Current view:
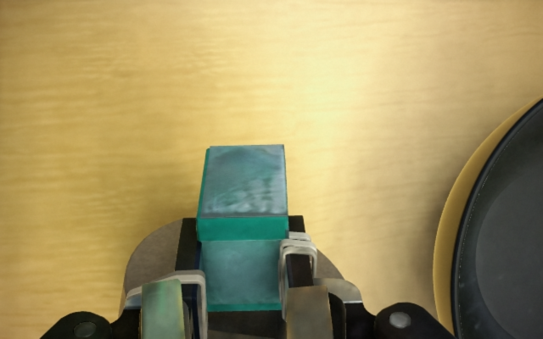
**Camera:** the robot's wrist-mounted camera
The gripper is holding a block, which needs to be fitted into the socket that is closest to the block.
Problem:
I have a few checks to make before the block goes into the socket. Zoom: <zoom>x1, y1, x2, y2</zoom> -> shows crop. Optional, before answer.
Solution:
<zoom>140, 79, 400, 339</zoom>
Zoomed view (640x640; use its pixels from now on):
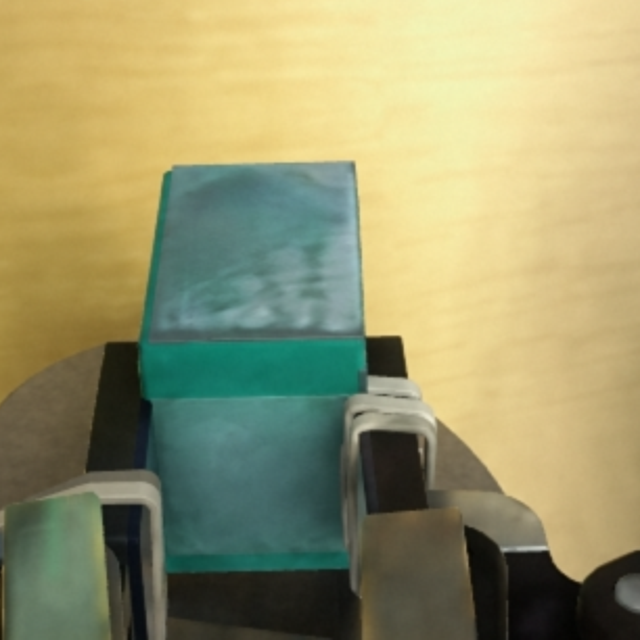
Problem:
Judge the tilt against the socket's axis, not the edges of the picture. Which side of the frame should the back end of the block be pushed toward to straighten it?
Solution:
Right
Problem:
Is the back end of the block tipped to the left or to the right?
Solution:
left
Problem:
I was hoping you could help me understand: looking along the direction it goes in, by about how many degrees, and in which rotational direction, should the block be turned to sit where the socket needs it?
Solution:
2° counterclockwise
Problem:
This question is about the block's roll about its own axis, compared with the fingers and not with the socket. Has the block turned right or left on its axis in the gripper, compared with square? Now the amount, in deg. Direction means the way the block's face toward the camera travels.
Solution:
left, 1 deg
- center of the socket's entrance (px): (256, 511)
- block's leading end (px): (269, 470)
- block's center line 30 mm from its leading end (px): (258, 291)
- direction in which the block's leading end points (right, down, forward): [0.03, 0.84, 0.54]
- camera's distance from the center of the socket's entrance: 22.7 cm
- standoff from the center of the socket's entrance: 7.7 mm
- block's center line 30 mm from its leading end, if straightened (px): (320, 297)
